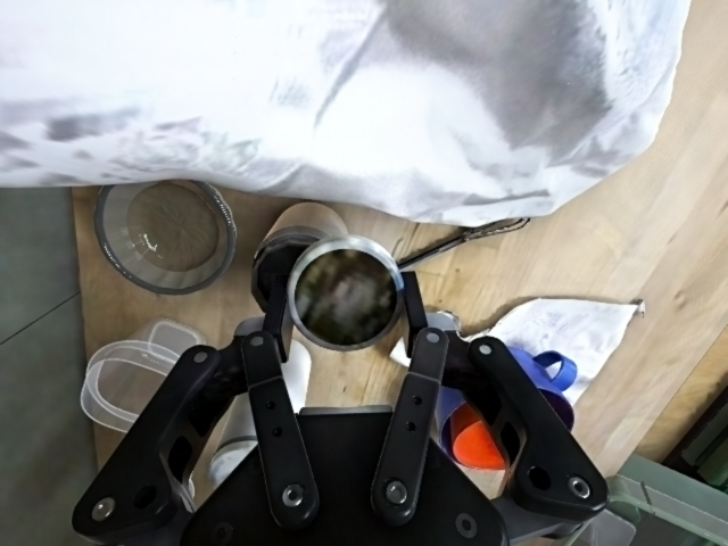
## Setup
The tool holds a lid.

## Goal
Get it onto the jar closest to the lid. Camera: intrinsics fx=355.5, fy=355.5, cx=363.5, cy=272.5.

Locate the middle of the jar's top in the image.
(297, 286)
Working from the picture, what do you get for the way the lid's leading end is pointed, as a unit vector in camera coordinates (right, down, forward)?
[-0.07, -0.32, 0.95]
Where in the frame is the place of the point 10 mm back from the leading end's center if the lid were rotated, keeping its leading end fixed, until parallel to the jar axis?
(346, 299)
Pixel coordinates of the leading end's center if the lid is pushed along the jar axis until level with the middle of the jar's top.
(345, 276)
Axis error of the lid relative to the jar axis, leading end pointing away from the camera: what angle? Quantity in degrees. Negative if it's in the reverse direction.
6
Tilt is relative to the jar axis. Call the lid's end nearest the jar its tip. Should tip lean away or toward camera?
toward
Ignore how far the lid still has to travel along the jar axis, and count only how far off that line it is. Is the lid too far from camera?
No
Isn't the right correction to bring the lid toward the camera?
No
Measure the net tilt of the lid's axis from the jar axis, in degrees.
6
